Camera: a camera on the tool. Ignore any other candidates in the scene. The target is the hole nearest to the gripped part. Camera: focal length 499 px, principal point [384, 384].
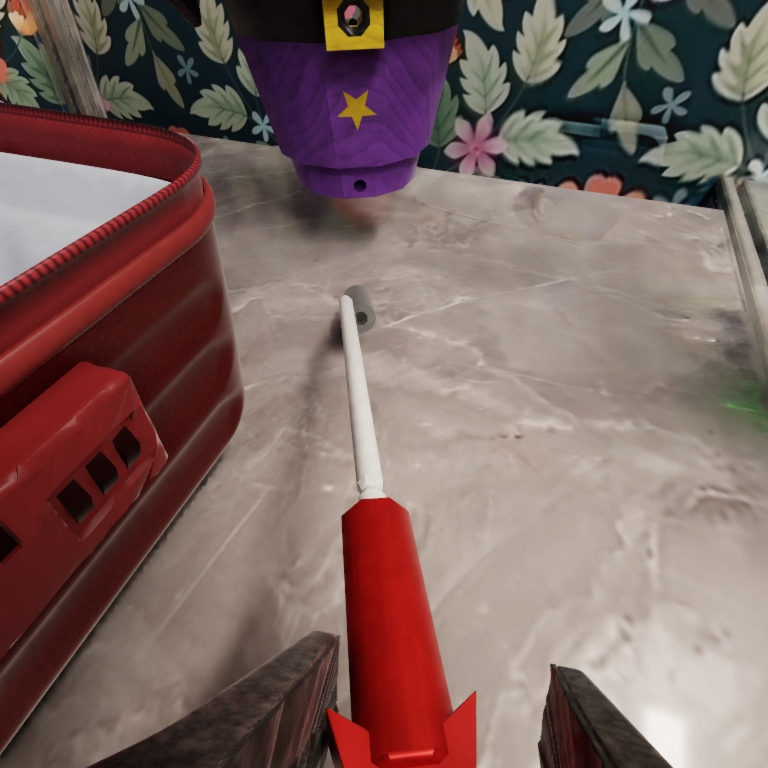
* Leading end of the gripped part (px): [344, 296]
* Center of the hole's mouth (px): [360, 318]
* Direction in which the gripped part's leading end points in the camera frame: [-0.11, -0.47, 0.88]
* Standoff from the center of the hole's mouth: 3.3 mm
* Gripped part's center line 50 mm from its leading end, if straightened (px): [349, 331]

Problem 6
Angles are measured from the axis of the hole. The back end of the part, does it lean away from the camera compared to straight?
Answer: Yes

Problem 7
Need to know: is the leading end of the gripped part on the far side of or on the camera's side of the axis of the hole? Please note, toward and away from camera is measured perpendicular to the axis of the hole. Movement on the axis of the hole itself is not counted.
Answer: Camera's side
